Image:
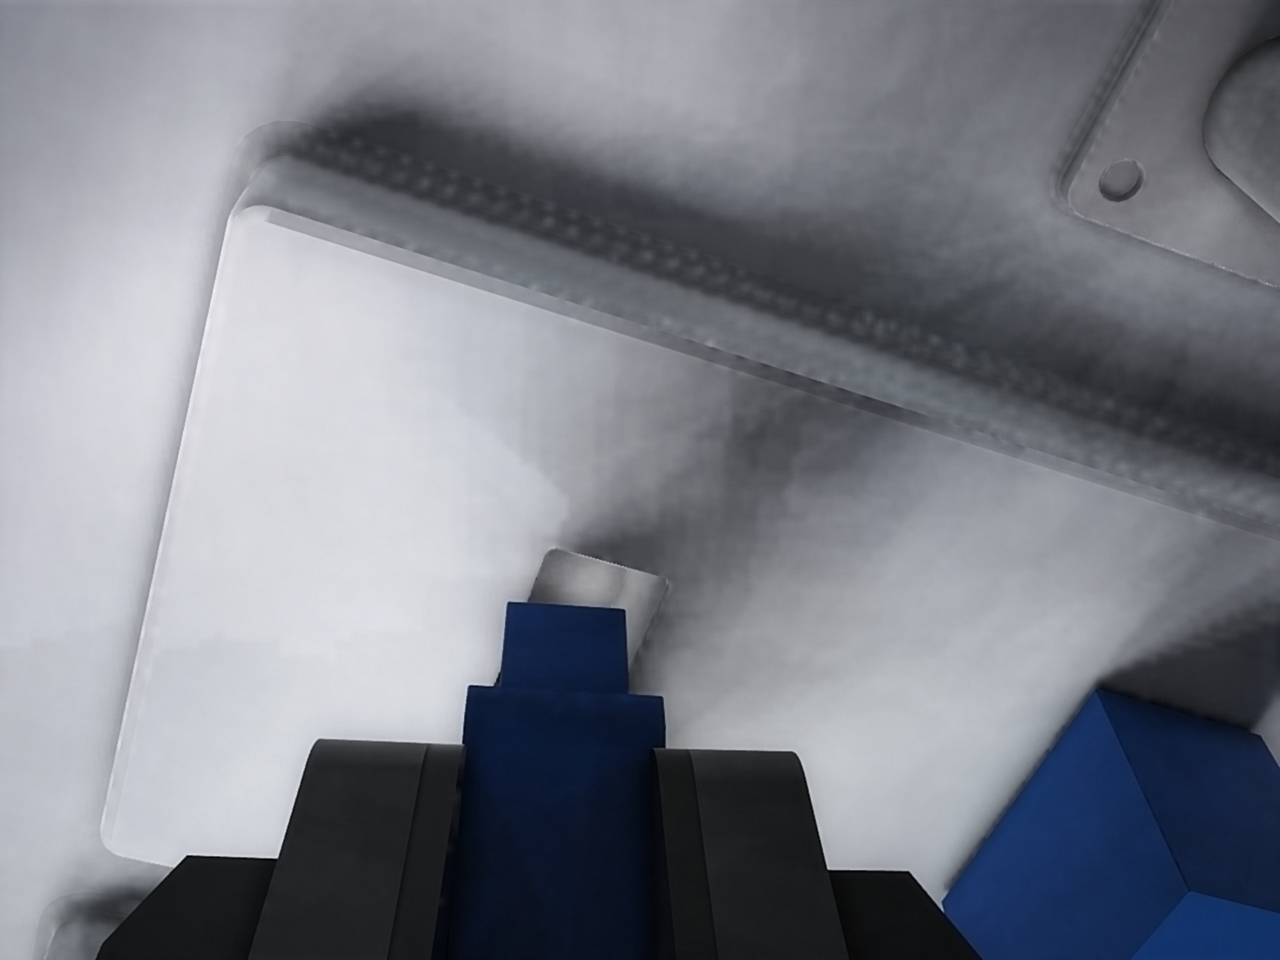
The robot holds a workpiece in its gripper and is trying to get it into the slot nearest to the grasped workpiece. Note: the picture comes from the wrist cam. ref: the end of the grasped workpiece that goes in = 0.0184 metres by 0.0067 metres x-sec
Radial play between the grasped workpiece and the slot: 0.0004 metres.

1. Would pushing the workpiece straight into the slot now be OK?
Not yet. Swing the workpiece's rear end 3.9° farther from the camera, pivoting on its leading end. Twist it 12.9° clockwise, as seen from its rear end. Then push it straight in.
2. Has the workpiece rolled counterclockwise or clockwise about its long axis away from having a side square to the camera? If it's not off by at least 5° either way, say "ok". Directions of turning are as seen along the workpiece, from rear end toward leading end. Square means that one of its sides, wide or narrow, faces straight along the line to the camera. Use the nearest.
ok
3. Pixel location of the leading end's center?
(554, 732)
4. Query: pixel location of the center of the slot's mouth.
(557, 684)
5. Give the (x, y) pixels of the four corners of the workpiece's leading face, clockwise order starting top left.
(506, 601), (625, 608), (597, 849), (491, 844)
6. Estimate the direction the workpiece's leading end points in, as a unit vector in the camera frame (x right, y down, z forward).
[-0.04, -0.49, 0.87]
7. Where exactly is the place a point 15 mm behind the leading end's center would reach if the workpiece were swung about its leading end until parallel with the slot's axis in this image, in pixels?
(546, 942)
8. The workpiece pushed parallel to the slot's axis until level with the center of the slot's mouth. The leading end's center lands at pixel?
(556, 688)
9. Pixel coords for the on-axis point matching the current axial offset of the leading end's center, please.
(555, 728)
